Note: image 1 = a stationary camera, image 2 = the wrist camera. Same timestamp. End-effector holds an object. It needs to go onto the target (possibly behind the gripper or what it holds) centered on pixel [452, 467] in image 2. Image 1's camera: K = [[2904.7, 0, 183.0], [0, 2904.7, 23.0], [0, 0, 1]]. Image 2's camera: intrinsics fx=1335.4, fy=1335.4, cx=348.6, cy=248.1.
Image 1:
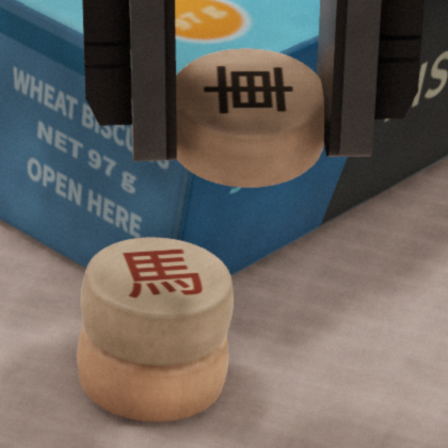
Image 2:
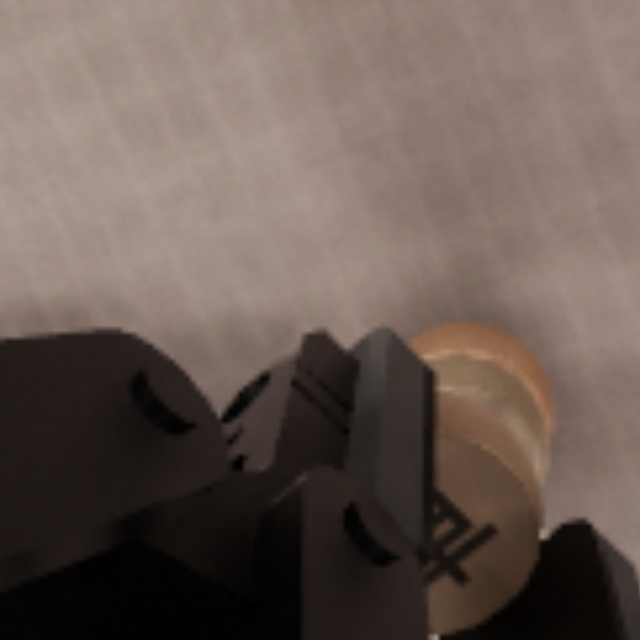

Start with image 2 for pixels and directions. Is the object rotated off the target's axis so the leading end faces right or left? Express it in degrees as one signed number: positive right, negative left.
-6
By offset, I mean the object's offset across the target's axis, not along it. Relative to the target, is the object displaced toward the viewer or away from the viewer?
Toward the viewer
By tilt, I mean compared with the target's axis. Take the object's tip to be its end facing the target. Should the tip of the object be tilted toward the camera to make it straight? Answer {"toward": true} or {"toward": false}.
{"toward": true}
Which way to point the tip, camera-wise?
Toward the camera.
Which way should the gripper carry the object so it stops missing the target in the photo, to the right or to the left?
It should carry it to the right.
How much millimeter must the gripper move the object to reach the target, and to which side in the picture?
3 mm to the right
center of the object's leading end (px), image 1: x=246, y=144
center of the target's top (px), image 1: x=159, y=273
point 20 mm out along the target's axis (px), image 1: x=167, y=169
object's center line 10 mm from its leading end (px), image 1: x=247, y=91
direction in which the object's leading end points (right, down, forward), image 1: [-0.01, 0.83, 0.55]
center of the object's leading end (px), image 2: x=421, y=486
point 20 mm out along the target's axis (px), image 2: x=435, y=550
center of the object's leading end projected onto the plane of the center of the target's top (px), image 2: x=450, y=365
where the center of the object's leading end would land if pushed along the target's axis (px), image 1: x=231, y=309
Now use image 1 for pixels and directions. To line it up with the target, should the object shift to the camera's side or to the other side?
the other side
